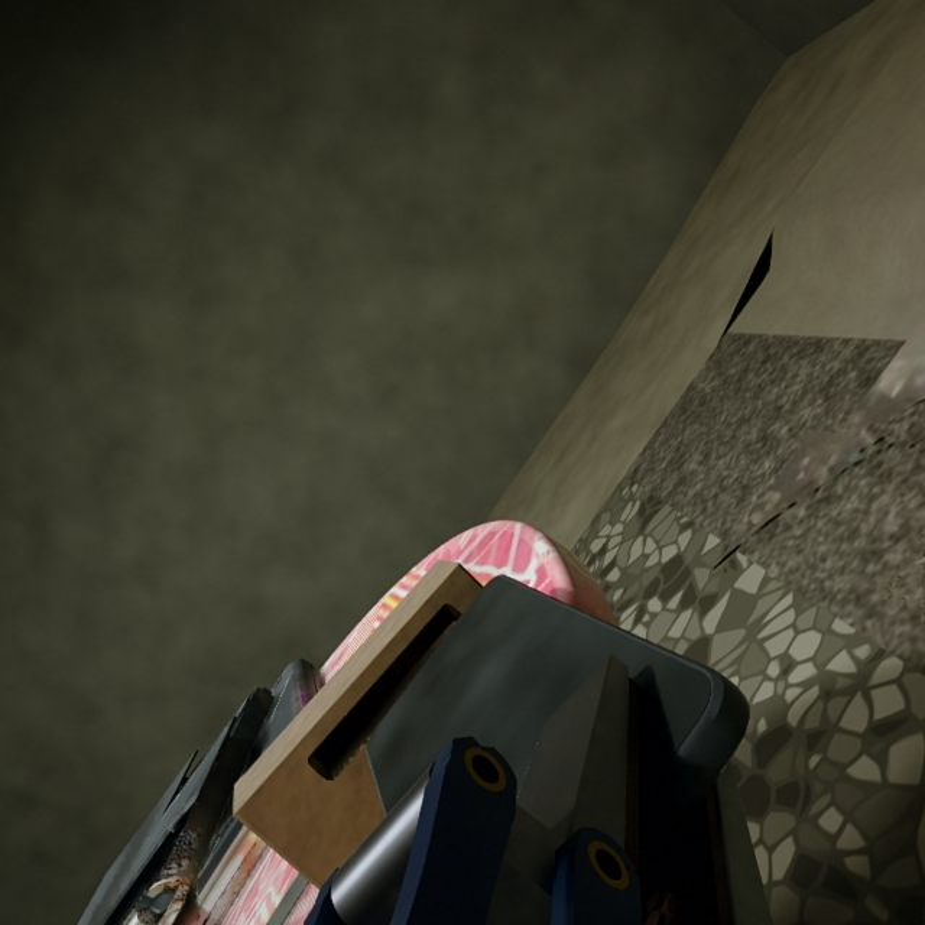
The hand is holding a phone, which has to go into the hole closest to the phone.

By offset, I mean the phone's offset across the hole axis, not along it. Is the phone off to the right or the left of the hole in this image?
The right
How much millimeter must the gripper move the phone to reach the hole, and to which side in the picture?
11.2 mm to the left
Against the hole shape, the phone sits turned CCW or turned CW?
CCW
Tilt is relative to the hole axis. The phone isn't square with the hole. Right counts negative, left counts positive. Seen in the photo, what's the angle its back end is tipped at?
2°
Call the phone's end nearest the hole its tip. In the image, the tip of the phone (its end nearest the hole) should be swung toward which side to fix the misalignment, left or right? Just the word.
left
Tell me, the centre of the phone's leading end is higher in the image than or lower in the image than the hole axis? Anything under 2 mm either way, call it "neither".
higher
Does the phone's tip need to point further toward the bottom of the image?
Yes
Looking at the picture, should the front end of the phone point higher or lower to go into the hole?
lower
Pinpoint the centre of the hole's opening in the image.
[390, 690]
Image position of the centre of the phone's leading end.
[438, 662]
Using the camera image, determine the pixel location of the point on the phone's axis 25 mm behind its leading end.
[452, 679]
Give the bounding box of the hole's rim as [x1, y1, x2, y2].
[304, 600, 471, 784]
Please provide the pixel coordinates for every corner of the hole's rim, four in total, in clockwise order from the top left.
[447, 600], [471, 622], [330, 784], [304, 761]
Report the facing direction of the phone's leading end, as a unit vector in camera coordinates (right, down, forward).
[-0.21, 0.02, 0.98]
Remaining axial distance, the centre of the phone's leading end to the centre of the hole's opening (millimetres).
Can't tell exactly when looking along the axis: about 30 to 64 mm. A look from the side would help.
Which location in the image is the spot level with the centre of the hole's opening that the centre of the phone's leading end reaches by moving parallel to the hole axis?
[419, 648]
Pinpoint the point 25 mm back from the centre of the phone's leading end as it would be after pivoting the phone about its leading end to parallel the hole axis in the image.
[456, 674]
